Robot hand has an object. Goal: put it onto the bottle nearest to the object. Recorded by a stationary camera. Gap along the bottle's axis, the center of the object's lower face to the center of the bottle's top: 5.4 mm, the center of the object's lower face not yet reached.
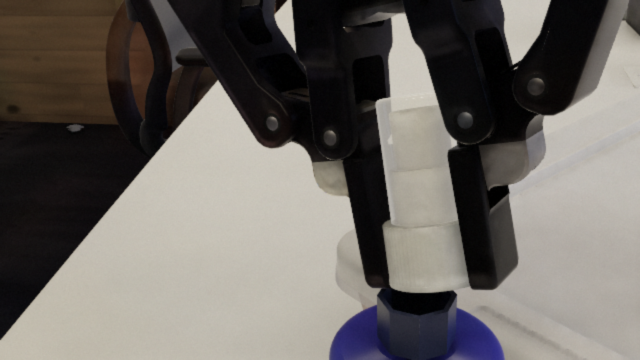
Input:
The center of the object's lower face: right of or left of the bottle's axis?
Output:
Right
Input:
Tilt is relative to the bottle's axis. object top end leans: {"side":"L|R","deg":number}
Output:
{"side":"L","deg":9}
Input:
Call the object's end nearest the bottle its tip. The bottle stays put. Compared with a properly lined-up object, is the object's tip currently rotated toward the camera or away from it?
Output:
The tip is rotated 19° toward the camera.
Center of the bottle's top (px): [416, 294]
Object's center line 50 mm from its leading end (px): [415, 98]
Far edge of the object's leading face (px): [441, 266]
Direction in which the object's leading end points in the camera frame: [0.15, 0.98, 0.10]
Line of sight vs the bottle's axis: 56 degrees
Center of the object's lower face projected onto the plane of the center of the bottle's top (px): [439, 295]
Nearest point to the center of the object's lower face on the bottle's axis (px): [416, 278]
